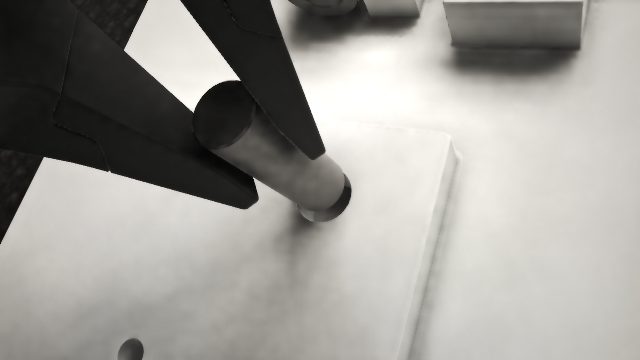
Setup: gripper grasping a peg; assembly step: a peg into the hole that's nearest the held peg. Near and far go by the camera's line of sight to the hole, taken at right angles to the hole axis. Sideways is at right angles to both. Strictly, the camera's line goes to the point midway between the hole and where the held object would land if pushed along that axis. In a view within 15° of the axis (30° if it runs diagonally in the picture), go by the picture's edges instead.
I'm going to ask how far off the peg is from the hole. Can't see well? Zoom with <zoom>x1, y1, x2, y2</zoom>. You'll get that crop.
<zoom>190, 80, 430, 320</zoom>
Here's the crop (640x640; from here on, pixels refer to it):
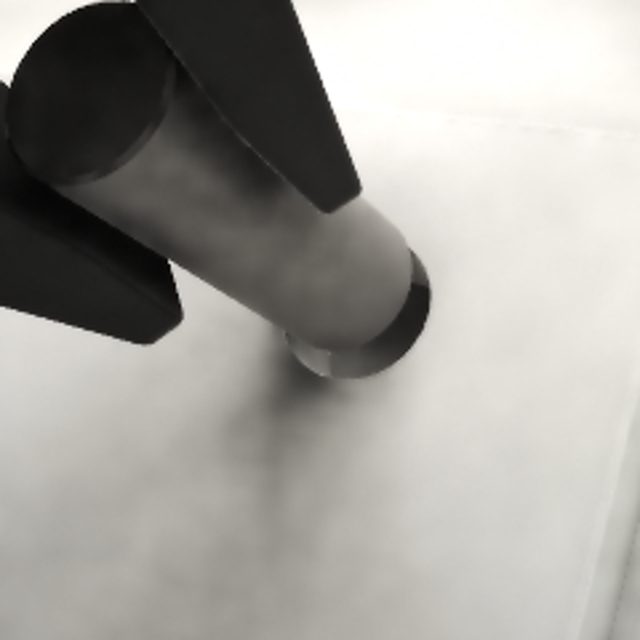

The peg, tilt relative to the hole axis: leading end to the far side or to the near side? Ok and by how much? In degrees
2° to the far side

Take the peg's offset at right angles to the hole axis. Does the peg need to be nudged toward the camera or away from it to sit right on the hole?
Toward it

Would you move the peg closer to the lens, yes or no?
Yes

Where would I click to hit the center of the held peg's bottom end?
(344, 279)

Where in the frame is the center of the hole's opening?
(355, 305)

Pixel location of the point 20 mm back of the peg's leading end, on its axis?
(257, 215)

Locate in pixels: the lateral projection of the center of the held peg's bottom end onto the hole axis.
(346, 294)

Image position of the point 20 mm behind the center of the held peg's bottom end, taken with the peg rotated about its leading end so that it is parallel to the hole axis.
(270, 197)

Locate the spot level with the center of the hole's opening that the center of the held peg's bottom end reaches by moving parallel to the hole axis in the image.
(353, 290)
